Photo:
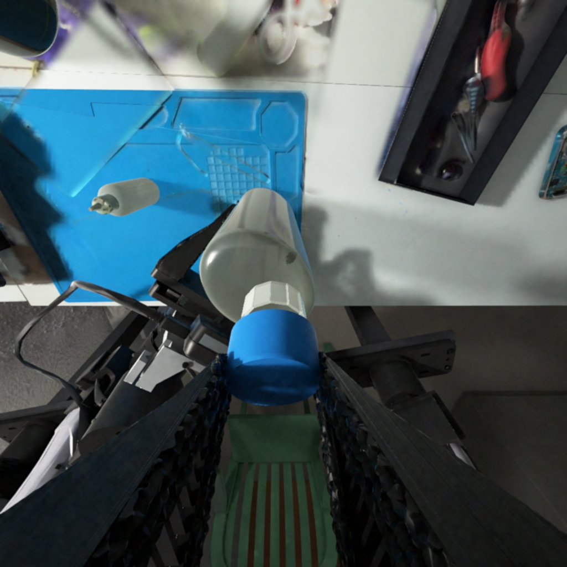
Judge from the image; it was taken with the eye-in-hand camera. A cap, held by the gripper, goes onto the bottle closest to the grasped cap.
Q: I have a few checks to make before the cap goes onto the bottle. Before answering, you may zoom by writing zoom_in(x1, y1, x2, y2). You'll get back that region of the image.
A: zoom_in(210, 280, 350, 420)
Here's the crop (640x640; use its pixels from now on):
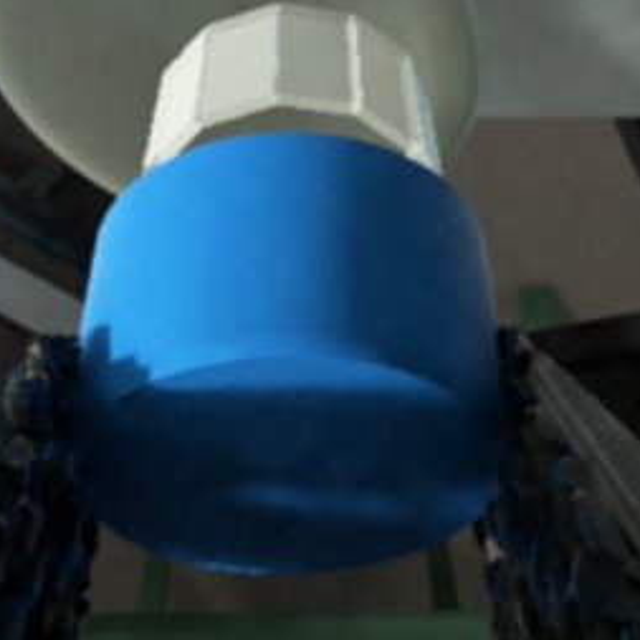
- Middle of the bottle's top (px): (291, 222)
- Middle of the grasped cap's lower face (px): (292, 267)
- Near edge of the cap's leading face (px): (294, 131)
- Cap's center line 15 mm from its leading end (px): (290, 407)
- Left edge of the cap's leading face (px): (97, 267)
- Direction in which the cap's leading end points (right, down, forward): [-0.03, -0.64, 0.77]
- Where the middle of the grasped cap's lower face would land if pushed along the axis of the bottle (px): (292, 222)

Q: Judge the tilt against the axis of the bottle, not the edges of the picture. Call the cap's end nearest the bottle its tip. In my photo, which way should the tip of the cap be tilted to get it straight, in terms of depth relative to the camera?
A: Away from the camera

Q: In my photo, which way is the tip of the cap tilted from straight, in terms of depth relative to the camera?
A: Toward the camera

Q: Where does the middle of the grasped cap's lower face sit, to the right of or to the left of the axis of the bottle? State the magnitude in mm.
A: 0.1 mm right
